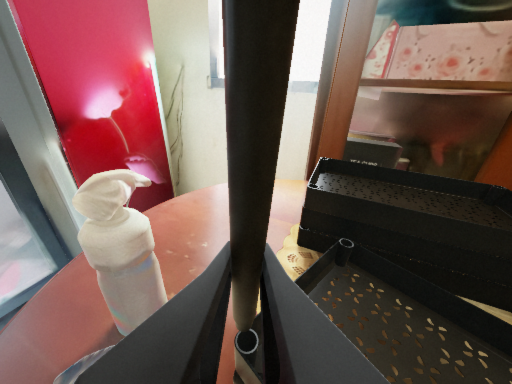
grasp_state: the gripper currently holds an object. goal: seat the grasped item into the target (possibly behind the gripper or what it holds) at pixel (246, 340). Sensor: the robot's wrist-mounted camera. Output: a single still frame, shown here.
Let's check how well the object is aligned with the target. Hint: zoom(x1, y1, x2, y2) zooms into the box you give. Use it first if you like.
zoom(180, 260, 290, 370)
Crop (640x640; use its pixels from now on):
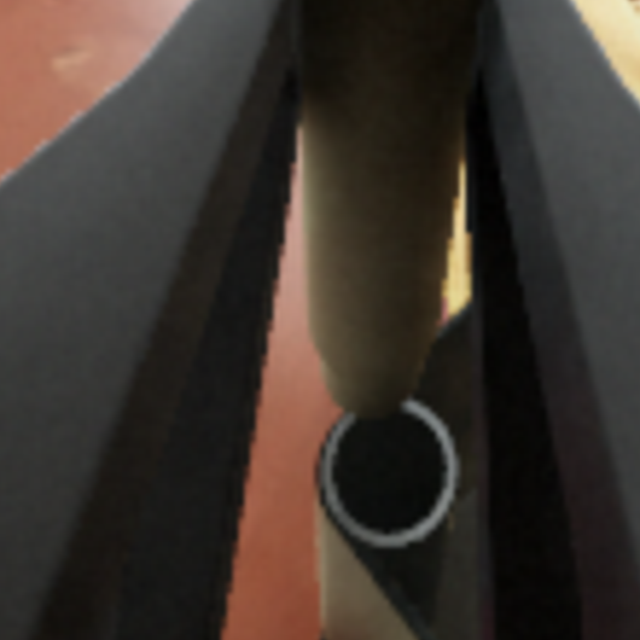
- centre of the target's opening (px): (389,468)
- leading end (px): (371,361)
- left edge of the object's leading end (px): (320,357)
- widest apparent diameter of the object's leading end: 115 px
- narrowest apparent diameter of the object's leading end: 102 px
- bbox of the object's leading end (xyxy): [320, 305, 422, 420]
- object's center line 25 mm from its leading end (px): (375,281)
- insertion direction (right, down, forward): [-0.06, 0.89, 0.44]
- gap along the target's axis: 6.3 mm
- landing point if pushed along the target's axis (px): (369,389)
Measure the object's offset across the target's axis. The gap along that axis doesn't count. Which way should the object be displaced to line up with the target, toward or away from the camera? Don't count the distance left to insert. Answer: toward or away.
toward
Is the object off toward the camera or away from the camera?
away from the camera
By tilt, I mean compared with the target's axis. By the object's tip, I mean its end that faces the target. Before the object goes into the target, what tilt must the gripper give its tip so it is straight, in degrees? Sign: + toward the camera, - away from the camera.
+12°
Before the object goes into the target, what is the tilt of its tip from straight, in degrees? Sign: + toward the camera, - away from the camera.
-12°
